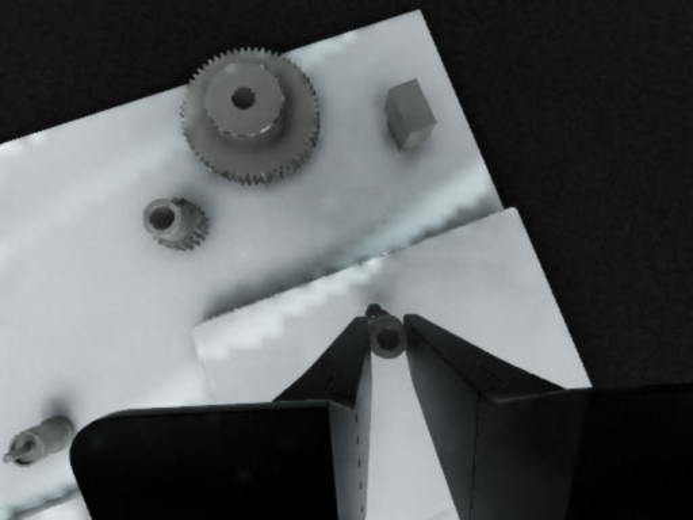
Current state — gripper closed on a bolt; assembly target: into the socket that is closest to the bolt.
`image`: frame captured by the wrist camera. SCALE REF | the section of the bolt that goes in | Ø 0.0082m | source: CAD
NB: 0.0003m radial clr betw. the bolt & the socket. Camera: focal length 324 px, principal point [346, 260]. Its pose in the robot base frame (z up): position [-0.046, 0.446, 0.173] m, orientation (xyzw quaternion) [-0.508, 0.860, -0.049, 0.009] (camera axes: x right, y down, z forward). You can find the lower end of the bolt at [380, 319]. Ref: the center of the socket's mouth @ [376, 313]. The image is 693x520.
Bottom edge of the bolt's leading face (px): [380, 330]
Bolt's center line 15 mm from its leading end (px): [384, 328]
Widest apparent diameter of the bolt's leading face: 21 px
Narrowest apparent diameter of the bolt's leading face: 20 px
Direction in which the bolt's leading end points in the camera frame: [0.03, -0.03, 1.00]

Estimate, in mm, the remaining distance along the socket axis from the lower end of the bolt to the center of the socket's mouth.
Hard to tell when looking along the axis: probably 0 to 13 mm. A look from the side would help.
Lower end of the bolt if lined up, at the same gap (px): [378, 314]
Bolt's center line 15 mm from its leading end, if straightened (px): [386, 323]
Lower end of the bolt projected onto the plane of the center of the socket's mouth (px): [378, 318]

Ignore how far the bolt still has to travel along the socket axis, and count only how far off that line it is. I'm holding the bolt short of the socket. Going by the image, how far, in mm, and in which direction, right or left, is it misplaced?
1 mm, right

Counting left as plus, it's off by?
-1 mm

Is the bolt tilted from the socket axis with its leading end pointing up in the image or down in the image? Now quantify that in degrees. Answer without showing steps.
7° up

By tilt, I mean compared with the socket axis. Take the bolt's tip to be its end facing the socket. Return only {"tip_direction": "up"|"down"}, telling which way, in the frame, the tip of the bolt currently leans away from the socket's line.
{"tip_direction": "up"}

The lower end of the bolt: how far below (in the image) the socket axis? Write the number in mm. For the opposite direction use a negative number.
2

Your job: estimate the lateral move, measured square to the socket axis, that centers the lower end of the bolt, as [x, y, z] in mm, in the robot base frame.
[2.2, -0.1, 0.0]

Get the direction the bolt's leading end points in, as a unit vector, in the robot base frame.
[0.08, -0.11, -0.99]

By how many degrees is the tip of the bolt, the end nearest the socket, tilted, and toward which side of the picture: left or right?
3° to the right

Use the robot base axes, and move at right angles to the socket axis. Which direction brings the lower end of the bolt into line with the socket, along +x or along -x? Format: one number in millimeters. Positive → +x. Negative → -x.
2

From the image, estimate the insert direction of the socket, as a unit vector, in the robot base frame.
[0.00, 0.00, -1.00]
